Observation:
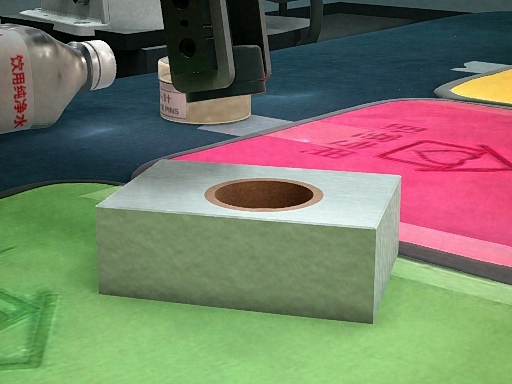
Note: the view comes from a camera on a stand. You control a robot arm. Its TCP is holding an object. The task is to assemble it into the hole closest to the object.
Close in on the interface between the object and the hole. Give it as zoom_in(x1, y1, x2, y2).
zoom_in(80, 0, 370, 290)
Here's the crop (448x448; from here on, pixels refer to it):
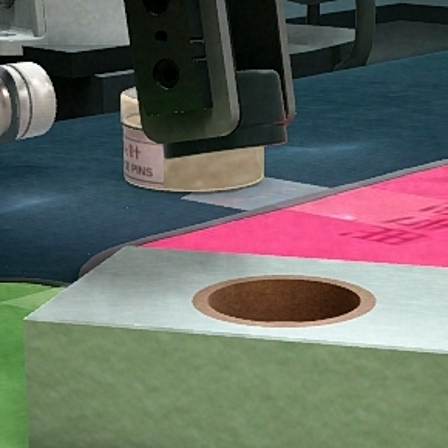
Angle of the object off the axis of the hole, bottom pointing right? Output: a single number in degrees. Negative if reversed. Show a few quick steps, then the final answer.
Bottom at (226, 152)
10 mm back along its center line: (220, 110)
If it were straight, that would be at (225, 110)
The difference has a component of 5.3 px left
At about 4.28 px/mm, that's 5.3 / 4.28 = 1.2 mm
Its upper end leans asin(1.2 / 10) = 7° that way, so its bottom points right
Final answer: 7
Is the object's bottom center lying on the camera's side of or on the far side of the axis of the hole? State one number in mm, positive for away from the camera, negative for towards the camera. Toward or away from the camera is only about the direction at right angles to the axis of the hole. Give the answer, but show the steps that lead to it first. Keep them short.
Bottom at (226, 152), hole at (284, 299)
Gap along the axis ≈ 30.3 mm
Pushed straight in, it lands at (227, 276)
Its miss has a component of 23.0 px away from the camera
Scale that way ≈ 1.18 px/mm
Offset = 23.0 / 1.18 = 19.5 mm
Final answer: 19.5
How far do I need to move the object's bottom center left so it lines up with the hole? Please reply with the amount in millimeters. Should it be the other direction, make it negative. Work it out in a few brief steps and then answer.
Bottom at (226, 152), hole at (284, 299)
Gap along the axis ≈ 30.3 mm
Pushed straight in, it lands at (227, 276)
Its miss has a component of 56.8 px left
Scale that way ≈ 4.27 px/mm
Offset = 56.8 / 4.27 = 13.3 mm
Final answer: -13.3
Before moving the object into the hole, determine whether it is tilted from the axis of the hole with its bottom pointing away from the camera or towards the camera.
Towards
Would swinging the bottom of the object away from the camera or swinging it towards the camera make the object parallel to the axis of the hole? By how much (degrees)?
Away, 12°
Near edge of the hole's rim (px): (285, 322)
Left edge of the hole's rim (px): (206, 300)
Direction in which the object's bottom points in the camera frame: [0.12, 0.99, 0.08]
